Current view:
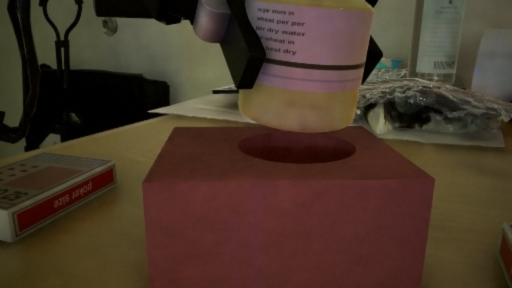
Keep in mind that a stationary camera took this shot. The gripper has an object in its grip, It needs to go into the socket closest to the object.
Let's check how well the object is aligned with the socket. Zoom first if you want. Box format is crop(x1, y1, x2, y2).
crop(150, 0, 420, 270)
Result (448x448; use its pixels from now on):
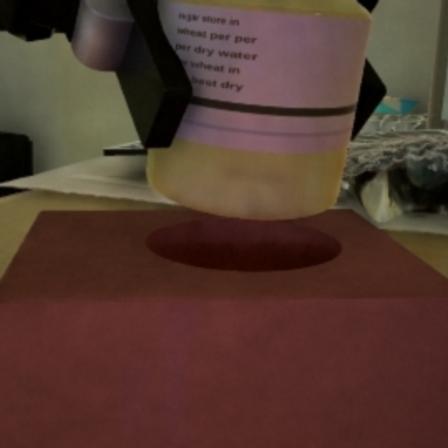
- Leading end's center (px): (240, 192)

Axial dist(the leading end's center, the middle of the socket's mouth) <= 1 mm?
No
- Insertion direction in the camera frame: [-0.01, 0.96, 0.27]
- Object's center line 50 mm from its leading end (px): (263, 11)
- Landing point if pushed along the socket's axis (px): (238, 243)

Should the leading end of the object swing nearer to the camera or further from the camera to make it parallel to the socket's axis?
Nearer
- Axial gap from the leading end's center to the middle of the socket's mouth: 15.3 mm
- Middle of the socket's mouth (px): (242, 241)

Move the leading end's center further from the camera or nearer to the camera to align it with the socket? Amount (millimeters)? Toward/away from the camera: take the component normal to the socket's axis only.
Further, 2.3 mm

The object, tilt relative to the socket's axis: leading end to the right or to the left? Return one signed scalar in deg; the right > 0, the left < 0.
-5

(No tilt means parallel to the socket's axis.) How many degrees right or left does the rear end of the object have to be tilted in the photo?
5° left.
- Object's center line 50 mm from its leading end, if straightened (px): (246, 11)
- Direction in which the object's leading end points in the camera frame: [-0.09, 0.93, 0.36]
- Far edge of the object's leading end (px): (241, 169)
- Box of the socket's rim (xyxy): [145, 218, 342, 271]
